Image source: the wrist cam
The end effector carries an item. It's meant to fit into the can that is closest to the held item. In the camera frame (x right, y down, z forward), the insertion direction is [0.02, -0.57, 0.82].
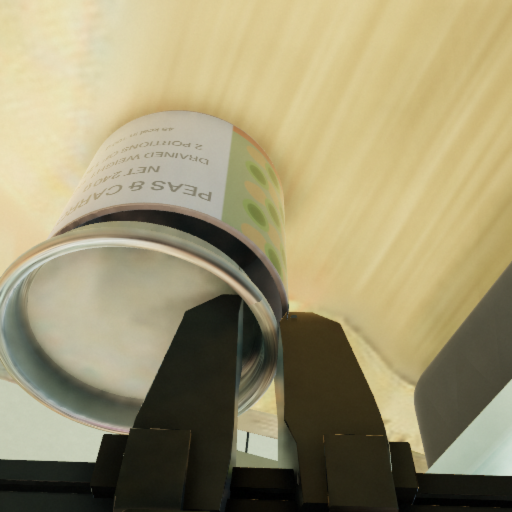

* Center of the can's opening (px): (159, 316)
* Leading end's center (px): (142, 322)
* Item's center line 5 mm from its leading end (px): (139, 337)
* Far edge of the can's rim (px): (138, 398)
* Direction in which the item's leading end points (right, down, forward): [0.02, -0.61, 0.79]
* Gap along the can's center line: 3.1 mm
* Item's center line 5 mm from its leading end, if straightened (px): (139, 336)
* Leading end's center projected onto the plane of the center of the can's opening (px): (145, 313)
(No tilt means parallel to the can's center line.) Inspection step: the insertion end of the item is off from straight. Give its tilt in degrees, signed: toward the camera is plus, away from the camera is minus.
3.0°
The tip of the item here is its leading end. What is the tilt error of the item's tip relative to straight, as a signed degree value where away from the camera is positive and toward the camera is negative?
-3.0°
